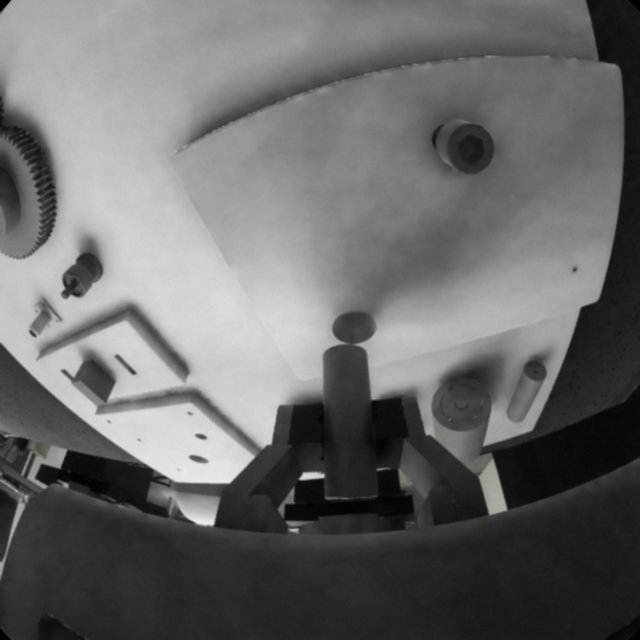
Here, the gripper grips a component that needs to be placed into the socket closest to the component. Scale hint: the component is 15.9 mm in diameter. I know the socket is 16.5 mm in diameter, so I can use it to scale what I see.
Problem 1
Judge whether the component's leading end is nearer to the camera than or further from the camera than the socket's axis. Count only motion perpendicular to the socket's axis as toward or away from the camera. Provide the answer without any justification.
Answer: Further

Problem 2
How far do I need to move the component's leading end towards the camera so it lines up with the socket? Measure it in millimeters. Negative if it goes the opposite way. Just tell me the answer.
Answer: 2

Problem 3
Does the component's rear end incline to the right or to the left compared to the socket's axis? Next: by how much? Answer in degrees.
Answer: 1° left

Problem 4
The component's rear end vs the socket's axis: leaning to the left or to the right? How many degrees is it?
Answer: 1° left

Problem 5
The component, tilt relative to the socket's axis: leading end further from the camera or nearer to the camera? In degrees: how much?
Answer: 14° nearer

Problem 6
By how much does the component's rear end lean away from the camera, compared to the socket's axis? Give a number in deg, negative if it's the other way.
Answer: 14

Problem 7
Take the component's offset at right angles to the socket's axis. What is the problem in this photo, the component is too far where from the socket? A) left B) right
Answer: A

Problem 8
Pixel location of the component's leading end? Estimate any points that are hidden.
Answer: [344, 354]

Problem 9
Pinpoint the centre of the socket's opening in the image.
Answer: [354, 328]

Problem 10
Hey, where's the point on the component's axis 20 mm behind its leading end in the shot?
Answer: [347, 408]

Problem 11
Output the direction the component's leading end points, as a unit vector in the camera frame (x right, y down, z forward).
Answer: [-0.01, -0.83, 0.56]

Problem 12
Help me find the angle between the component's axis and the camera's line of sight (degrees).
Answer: 62

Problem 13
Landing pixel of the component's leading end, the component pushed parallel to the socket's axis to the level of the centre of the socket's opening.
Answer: [343, 332]

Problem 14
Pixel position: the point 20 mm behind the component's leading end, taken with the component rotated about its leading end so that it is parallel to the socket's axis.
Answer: [347, 401]

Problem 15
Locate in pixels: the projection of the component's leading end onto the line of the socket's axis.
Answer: [357, 349]

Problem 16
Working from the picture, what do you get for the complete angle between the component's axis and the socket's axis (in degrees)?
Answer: 14
